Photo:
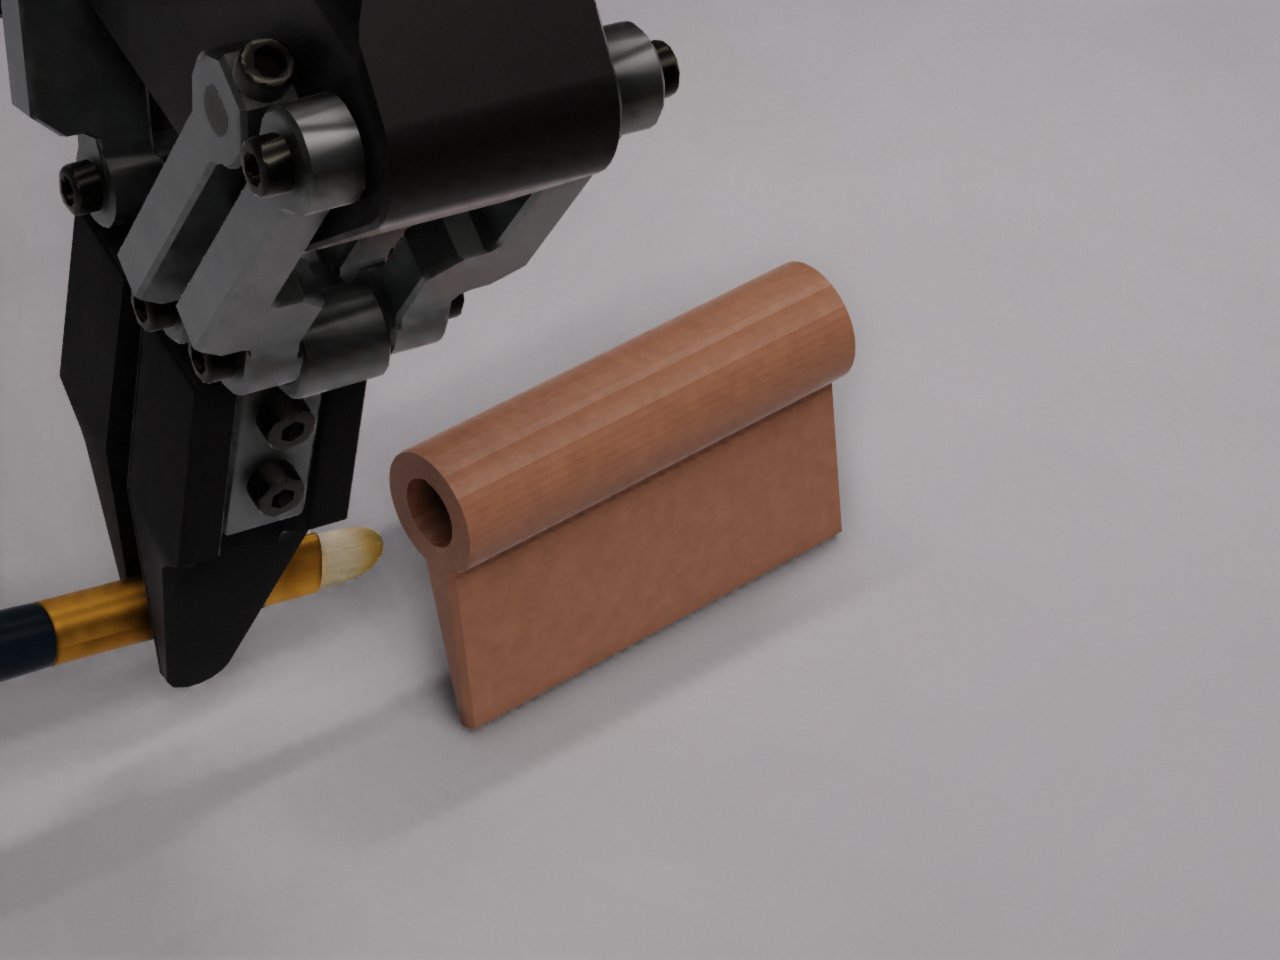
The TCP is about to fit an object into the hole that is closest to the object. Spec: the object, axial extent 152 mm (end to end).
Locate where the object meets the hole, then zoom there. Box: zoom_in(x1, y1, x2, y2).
zoom_in(230, 430, 480, 680)
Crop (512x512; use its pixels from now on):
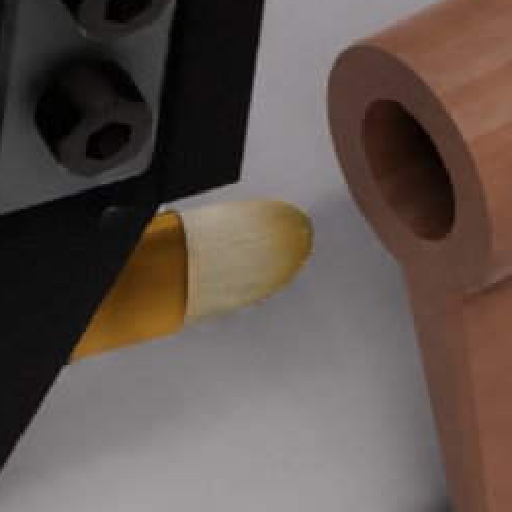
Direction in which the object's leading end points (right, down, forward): [0.82, -0.22, 0.53]
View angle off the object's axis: 61.8 degrees
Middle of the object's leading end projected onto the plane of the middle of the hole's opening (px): (351, 216)
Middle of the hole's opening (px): (408, 169)
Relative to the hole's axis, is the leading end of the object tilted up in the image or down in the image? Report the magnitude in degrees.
Down, 10.5 degrees
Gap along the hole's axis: 2 mm
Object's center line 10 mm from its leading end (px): (163, 274)
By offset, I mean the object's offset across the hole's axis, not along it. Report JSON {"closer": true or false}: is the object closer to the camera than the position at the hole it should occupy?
{"closer": false}
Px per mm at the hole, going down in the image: 18.0
